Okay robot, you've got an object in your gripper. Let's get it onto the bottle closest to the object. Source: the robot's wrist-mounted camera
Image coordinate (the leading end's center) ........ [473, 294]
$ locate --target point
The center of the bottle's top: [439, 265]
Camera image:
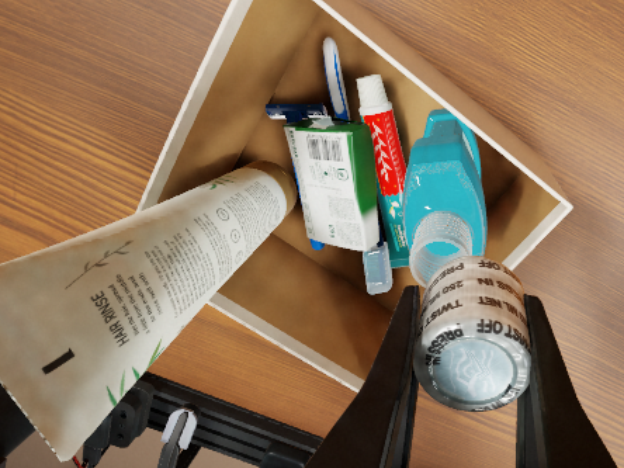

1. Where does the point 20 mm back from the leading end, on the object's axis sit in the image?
[472, 332]

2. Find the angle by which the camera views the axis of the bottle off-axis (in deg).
29

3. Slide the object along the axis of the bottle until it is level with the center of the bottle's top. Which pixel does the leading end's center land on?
[473, 262]

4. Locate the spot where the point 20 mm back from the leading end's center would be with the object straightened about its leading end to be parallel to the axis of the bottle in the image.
[474, 331]

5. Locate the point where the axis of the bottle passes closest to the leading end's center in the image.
[436, 298]

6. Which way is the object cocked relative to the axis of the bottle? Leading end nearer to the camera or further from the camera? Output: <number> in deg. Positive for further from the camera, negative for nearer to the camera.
0

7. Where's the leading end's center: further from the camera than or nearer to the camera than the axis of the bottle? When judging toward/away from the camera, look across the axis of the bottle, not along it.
Nearer

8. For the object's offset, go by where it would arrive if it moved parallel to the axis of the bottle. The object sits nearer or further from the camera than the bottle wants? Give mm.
Nearer, 2.1 mm.

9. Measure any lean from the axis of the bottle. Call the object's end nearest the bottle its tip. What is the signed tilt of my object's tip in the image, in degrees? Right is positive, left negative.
2°
